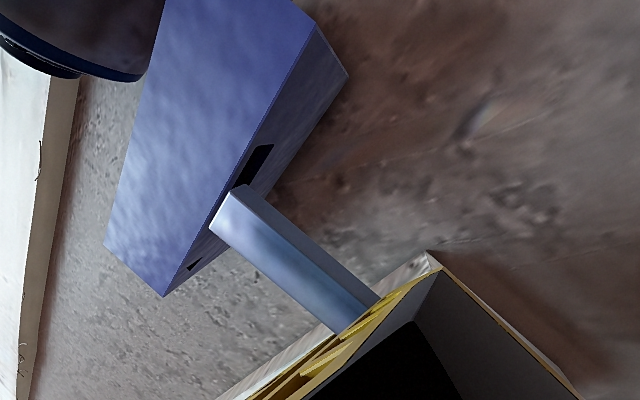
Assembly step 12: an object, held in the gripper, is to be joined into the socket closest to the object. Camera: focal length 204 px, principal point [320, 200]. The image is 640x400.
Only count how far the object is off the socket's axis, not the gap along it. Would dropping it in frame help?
No
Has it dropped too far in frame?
Yes
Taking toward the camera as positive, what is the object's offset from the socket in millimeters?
5.5 mm
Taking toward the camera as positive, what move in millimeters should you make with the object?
-5.5 mm
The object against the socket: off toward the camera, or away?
toward the camera
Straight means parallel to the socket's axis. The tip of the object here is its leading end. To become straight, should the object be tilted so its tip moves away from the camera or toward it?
It should be tilted so its tip moves away from the camera.
